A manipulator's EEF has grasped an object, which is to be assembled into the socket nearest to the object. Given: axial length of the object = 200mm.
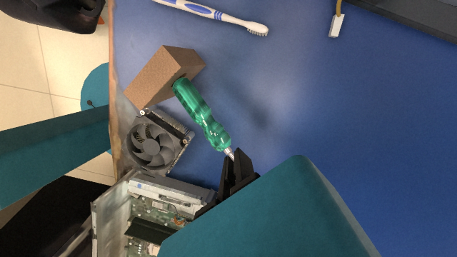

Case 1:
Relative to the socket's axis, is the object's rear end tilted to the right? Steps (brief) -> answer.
Leading end at (178, 82)
50 mm back along its center line: (202, 115)
If it were straight, that would be at (205, 113)
The difference has a component of 2.8 px to the left
At about 0.83 px/mm, that's 2.8 / 0.83 = 3.4 mm
Its rear end leans asin(3.4 / 50) = 4° that way, so its leading end points to the right
Final answer: No
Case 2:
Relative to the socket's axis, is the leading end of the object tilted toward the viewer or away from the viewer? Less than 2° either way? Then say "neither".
Away
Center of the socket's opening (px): (178, 79)
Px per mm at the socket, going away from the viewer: 0.2
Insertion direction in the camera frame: [-0.64, -0.75, -0.16]
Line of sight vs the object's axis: 65°
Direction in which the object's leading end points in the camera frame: [-0.60, -0.79, 0.08]
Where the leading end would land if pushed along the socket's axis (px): (177, 81)
